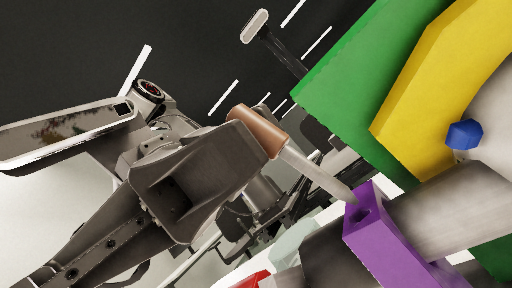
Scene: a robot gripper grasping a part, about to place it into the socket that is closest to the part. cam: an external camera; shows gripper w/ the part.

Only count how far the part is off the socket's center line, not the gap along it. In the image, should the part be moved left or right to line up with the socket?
Left
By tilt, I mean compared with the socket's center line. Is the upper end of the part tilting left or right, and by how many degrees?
Left, 14 degrees
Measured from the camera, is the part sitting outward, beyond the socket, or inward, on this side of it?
Outward
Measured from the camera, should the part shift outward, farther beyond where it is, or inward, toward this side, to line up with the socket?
Inward
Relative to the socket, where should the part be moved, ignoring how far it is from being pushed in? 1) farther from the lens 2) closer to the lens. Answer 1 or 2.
2
